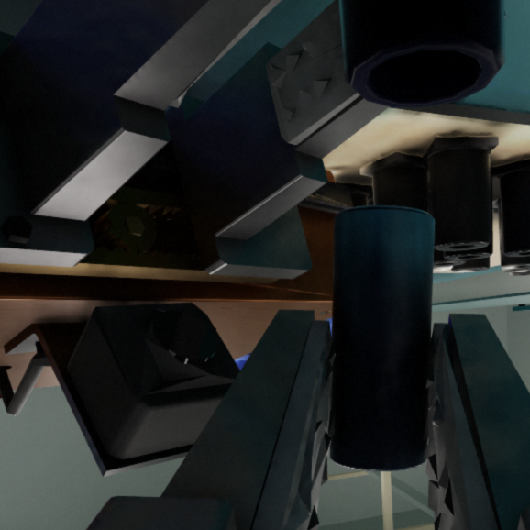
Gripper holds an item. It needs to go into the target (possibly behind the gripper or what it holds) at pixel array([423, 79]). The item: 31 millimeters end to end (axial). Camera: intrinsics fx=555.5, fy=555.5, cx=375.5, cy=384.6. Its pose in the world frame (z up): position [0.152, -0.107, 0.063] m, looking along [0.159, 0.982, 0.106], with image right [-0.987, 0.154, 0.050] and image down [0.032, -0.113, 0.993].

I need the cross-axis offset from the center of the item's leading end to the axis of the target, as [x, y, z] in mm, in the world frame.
[-5.5, 0.7, 0.0]
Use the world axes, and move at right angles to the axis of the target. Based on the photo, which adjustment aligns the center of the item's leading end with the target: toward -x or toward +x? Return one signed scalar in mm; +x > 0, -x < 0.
-5.5
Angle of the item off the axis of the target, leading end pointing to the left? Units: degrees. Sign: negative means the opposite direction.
-4
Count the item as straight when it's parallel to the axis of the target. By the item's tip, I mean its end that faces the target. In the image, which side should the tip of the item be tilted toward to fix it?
Left
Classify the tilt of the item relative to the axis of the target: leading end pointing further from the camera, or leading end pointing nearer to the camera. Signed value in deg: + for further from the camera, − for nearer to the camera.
1
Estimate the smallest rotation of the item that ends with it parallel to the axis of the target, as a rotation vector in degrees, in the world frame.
[-2, -4, 0]
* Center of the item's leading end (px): (384, 216)
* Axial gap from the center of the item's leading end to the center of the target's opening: 15.9 mm
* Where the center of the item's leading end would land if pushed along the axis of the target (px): (378, 82)
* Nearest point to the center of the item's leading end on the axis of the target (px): (429, 213)
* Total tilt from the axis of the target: 4°
